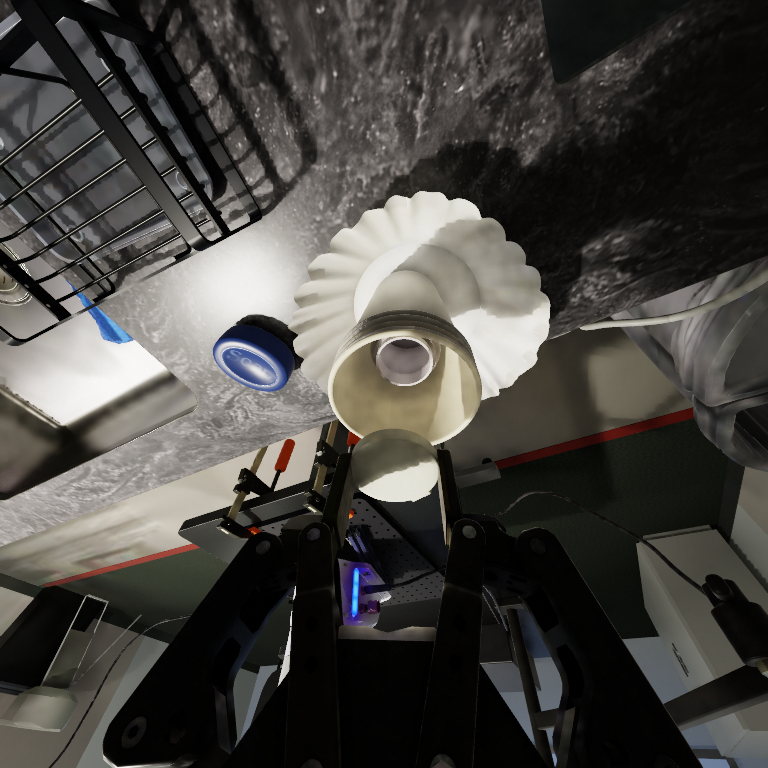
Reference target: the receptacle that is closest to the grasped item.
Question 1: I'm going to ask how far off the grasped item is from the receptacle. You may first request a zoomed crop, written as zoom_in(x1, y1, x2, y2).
zoom_in(270, 260, 560, 550)
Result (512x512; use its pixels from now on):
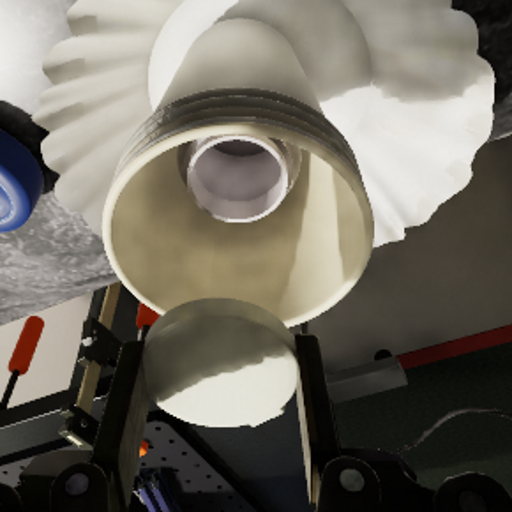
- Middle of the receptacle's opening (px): (235, 244)
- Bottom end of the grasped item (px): (219, 355)
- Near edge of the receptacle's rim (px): (238, 133)
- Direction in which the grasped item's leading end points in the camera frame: [0.05, -0.53, 0.85]
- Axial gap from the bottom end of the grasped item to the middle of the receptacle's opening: 34 mm
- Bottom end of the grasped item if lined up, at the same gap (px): (235, 326)
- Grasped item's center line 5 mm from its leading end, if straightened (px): (219, 370)
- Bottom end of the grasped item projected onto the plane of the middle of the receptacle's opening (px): (222, 273)
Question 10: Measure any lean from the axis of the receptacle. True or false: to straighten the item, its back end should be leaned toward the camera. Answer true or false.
false
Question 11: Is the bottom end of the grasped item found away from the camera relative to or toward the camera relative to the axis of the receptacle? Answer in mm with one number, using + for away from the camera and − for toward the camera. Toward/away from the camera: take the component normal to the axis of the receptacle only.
12
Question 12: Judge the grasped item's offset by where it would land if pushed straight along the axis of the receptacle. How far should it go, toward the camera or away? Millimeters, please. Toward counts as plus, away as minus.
+12 mm
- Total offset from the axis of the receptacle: 13 mm
